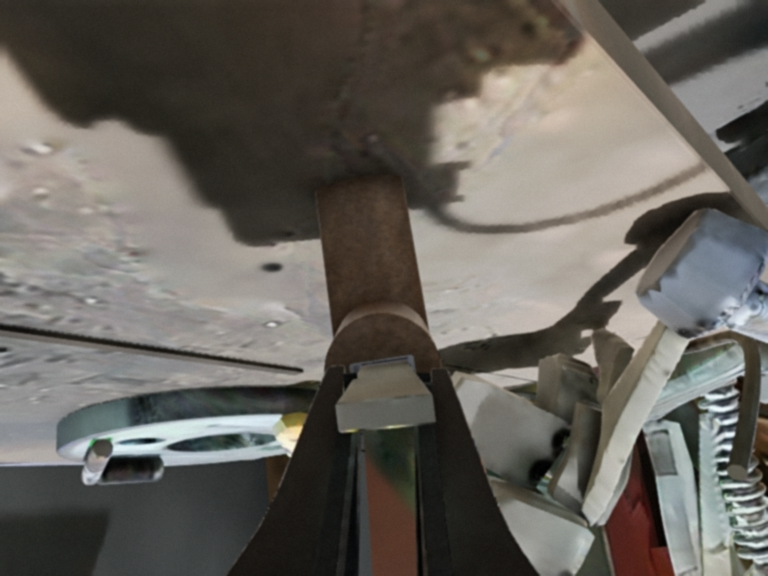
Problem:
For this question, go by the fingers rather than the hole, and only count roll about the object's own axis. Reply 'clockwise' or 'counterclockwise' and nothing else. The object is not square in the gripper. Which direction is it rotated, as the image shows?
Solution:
counterclockwise
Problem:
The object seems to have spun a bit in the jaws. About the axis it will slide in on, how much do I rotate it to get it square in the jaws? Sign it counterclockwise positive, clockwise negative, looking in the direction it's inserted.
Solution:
-6.9°
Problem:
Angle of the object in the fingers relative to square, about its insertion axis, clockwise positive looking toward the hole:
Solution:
-6.9°
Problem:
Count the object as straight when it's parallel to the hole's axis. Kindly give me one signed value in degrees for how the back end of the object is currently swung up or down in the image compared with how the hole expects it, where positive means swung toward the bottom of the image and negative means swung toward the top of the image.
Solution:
-5.8°
